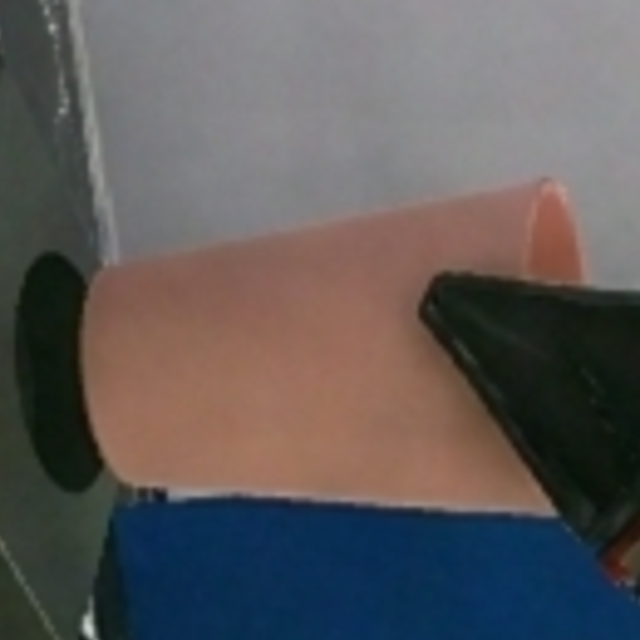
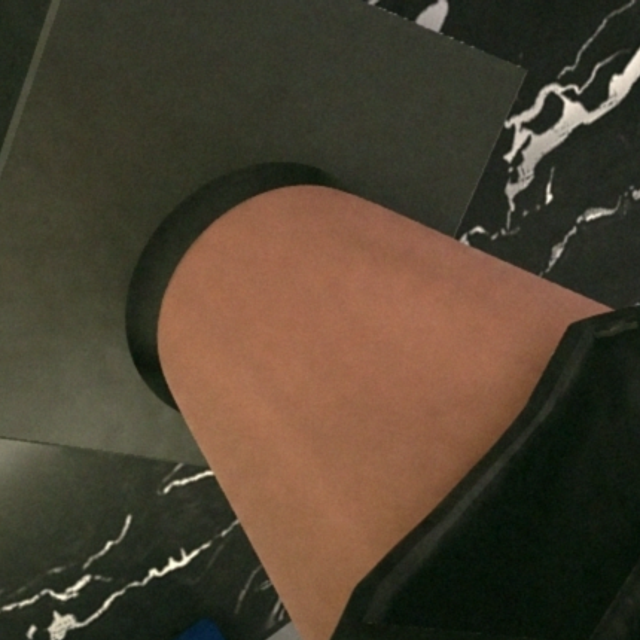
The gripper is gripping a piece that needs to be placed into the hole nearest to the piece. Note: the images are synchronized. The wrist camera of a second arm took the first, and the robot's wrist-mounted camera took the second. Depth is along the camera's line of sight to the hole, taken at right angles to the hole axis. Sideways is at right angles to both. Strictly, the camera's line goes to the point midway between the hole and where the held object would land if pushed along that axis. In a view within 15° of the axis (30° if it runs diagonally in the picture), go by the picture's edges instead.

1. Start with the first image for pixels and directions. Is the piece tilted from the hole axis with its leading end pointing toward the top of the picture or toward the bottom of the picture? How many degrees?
0°
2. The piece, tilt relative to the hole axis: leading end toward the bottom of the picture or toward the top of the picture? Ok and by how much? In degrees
0°
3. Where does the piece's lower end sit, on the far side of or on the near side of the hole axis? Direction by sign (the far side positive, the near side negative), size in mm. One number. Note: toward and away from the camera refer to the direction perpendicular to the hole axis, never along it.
-6.8
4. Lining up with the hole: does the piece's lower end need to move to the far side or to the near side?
far side
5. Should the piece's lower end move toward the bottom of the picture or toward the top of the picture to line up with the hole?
up
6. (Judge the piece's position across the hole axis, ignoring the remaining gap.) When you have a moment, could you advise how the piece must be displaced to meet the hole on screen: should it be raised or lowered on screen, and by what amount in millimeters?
Raised, 1.4 mm
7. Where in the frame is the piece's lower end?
[121, 376]
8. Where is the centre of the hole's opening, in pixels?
[65, 374]
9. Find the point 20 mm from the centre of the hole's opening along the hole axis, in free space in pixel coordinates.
[129, 370]
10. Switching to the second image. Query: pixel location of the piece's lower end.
[284, 313]
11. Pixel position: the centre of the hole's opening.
[261, 298]
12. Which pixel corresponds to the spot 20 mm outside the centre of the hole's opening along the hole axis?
[298, 333]
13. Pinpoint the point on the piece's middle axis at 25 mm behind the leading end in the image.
[337, 363]
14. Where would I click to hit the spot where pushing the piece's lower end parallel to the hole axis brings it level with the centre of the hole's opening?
[246, 278]
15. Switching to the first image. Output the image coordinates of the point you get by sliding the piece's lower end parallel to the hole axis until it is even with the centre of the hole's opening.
[56, 380]
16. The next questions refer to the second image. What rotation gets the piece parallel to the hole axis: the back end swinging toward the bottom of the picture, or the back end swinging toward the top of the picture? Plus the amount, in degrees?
0°
